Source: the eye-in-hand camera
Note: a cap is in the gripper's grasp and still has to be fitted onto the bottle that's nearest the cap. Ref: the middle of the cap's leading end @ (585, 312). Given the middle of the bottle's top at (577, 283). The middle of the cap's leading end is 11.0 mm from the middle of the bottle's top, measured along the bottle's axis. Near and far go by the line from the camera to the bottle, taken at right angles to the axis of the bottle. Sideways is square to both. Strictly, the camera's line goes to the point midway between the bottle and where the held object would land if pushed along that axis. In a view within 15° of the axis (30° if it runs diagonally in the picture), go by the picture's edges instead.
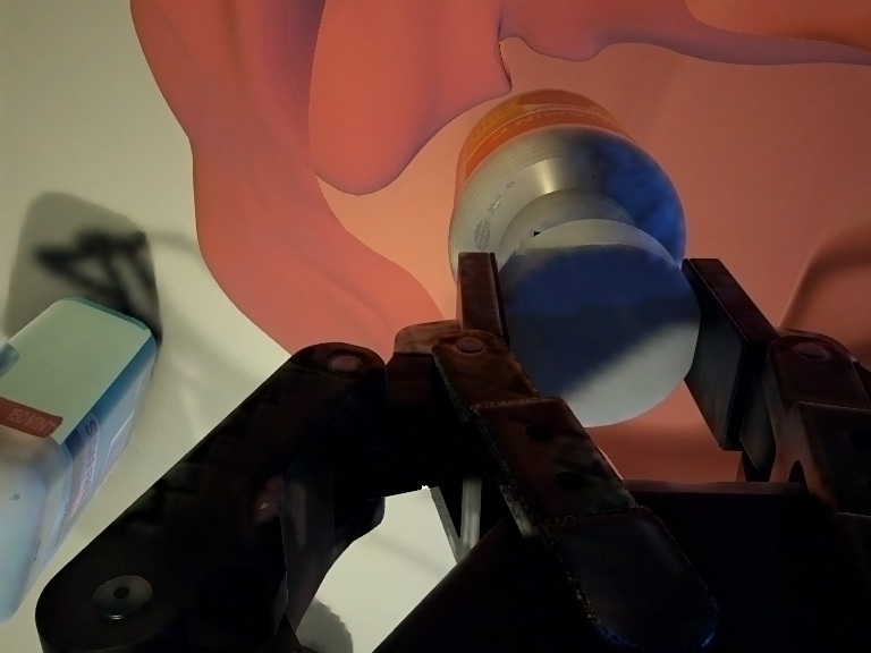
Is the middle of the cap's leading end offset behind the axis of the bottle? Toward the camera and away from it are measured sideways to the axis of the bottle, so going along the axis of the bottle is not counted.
Yes
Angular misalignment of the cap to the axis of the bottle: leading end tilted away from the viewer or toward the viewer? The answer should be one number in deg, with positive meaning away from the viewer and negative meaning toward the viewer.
-4.9
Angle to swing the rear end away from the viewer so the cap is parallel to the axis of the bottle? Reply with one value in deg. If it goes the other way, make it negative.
-4.9
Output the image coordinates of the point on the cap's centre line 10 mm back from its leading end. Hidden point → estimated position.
(594, 336)
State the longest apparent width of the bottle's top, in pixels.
150
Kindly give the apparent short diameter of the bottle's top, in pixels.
135
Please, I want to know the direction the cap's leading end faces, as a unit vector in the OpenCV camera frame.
[-0.01, -0.47, 0.88]
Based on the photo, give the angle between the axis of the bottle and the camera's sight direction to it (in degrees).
22.1
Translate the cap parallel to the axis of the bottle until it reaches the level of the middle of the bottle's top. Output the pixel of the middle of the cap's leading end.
(578, 292)
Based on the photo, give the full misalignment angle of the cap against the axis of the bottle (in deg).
5.0
